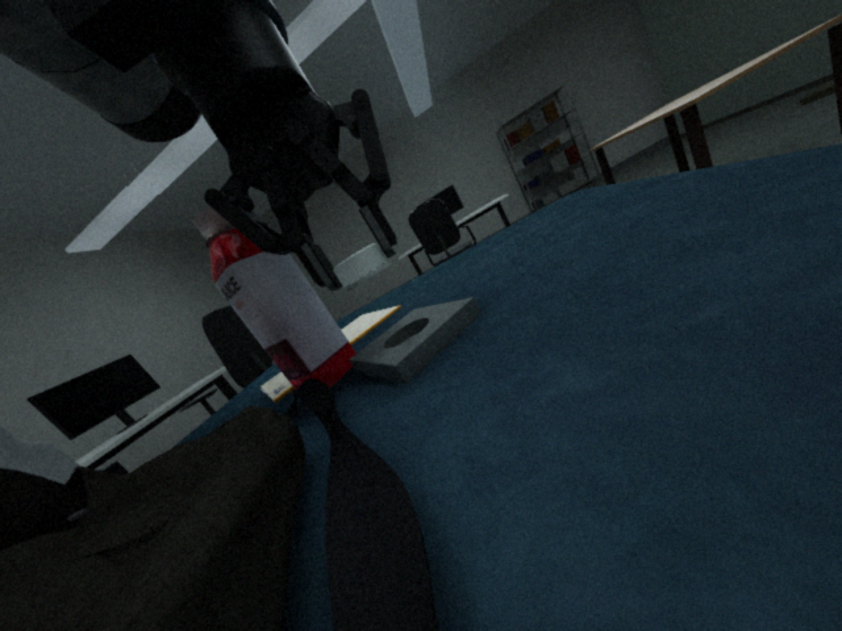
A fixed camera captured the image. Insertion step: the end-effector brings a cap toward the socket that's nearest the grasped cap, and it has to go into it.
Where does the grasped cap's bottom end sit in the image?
(369, 277)
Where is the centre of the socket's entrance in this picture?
(406, 332)
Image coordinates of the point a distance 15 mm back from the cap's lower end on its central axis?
(358, 260)
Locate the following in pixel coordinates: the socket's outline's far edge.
(402, 327)
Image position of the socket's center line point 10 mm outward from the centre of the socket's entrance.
(399, 322)
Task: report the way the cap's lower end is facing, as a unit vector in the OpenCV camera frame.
[0.51, 0.83, 0.23]
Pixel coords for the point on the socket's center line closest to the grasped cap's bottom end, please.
(371, 276)
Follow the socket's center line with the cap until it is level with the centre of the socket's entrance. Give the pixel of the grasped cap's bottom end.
(405, 335)
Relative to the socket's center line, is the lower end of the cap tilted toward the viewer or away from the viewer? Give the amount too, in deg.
Toward, 1 degree
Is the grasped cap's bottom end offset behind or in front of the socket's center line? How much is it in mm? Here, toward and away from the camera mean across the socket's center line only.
Unclear from this view: probably between 16.0 mm in front and 2.0 mm behind. I'd look again from closer, or from another side.
